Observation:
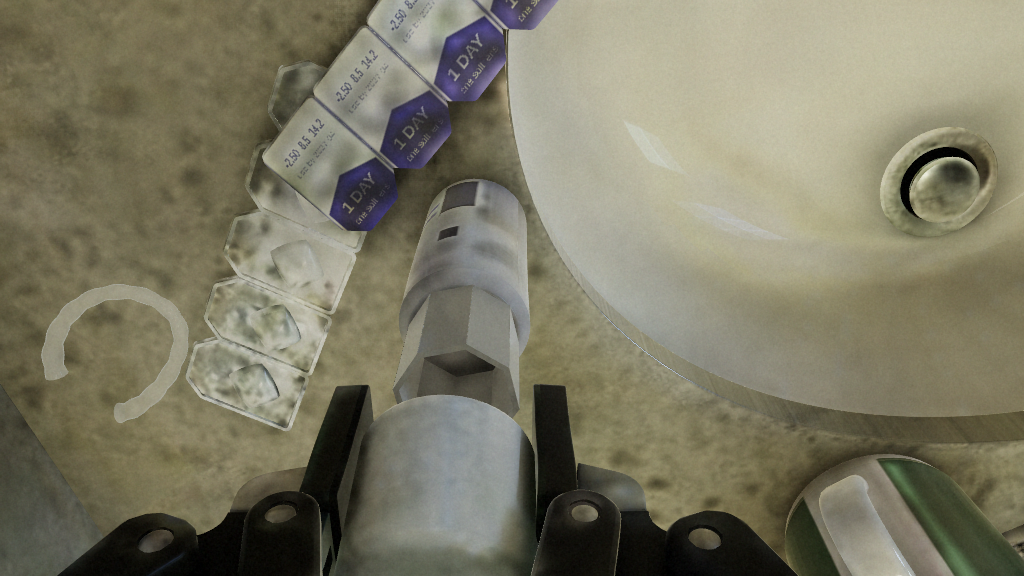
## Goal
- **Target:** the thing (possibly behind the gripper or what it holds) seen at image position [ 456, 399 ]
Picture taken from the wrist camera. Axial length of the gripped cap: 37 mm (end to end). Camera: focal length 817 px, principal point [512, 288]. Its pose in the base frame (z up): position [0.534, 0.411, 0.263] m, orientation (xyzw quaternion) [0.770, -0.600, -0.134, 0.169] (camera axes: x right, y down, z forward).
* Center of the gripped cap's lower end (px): [448, 457]
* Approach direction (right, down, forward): [0.00, -0.42, 0.91]
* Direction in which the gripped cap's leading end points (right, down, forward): [0.01, -0.50, 0.87]
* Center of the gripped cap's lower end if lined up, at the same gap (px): [446, 475]
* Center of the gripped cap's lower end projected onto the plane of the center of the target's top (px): [457, 383]
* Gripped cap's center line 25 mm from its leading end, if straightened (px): [437, 545]
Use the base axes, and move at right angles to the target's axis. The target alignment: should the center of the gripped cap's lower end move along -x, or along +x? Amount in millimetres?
-x, 4 mm
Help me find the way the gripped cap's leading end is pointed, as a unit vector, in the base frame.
[0.09, 0.02, -1.00]
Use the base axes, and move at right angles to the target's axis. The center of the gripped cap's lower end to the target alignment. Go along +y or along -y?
-y
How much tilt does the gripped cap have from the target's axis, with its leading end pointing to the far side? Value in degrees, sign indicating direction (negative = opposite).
-5
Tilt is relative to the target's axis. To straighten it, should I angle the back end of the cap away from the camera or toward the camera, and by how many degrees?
Toward the camera, 5 degrees
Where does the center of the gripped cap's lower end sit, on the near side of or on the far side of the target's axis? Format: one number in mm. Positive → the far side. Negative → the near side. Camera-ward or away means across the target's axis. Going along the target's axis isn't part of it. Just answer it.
-4
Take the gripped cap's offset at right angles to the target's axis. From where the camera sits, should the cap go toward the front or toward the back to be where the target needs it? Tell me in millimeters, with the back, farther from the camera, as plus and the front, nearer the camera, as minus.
+4 mm
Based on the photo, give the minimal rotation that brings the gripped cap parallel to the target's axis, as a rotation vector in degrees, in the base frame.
[-1, 5, 0]
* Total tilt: 5°
